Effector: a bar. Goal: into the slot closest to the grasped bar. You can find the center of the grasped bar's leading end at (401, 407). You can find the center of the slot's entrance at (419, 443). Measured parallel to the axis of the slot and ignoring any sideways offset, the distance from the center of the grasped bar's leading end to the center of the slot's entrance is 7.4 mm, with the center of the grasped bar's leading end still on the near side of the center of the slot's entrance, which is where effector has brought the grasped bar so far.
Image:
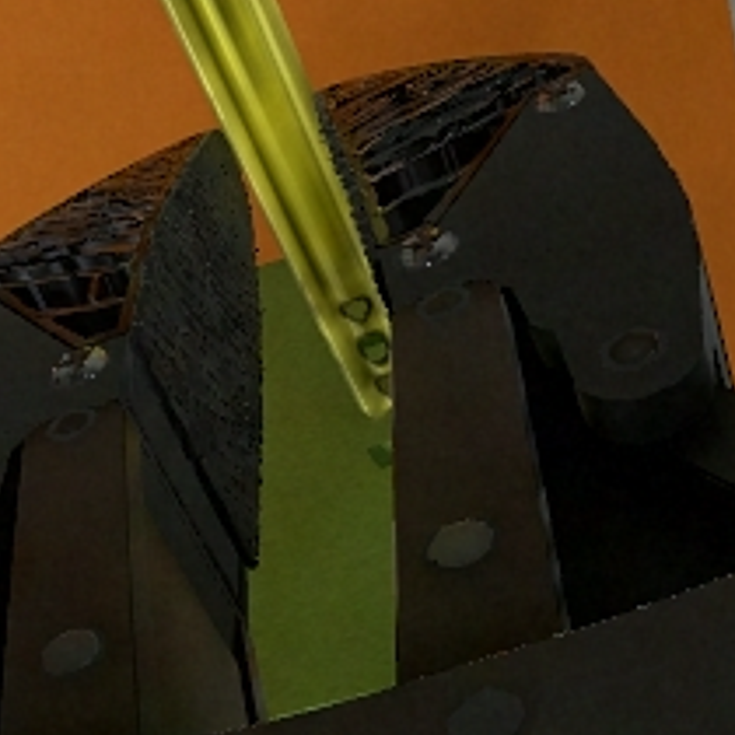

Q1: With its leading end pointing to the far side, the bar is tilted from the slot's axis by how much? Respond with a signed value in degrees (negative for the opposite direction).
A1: 15.1
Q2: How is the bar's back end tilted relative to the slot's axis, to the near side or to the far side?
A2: near side
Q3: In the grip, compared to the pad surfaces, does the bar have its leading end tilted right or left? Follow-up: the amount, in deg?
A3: 0.3 deg left
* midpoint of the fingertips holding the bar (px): (280, 141)
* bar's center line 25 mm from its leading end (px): (362, 323)
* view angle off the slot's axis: 49.8 deg
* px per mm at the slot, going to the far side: 3.6
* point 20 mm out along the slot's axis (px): (388, 359)
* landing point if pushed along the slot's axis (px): (412, 436)
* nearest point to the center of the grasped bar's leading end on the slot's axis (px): (408, 413)
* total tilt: 15.3 deg
